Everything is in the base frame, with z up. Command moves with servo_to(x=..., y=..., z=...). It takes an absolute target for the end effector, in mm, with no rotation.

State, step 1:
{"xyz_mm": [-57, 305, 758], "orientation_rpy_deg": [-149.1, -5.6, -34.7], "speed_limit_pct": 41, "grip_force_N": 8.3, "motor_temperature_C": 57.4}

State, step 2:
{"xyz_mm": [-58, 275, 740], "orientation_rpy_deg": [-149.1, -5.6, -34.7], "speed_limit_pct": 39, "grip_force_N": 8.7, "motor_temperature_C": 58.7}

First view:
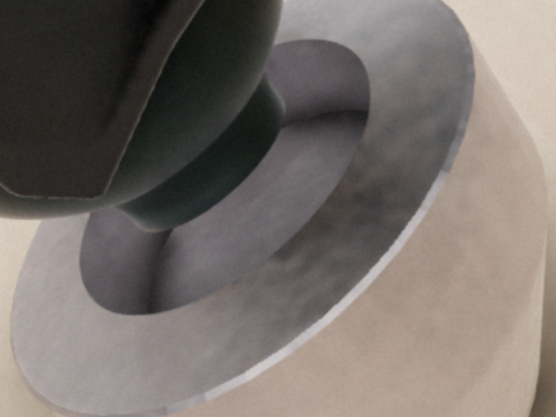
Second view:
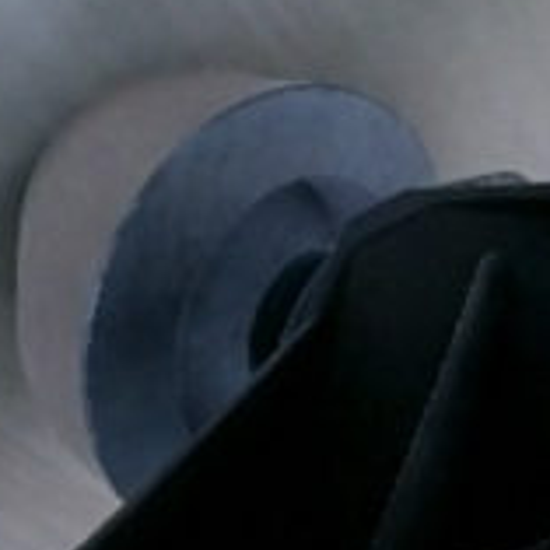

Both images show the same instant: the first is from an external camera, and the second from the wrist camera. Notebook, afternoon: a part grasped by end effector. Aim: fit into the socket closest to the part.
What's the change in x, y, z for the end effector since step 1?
[-1, -30, -18]
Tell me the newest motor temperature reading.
58.7 C
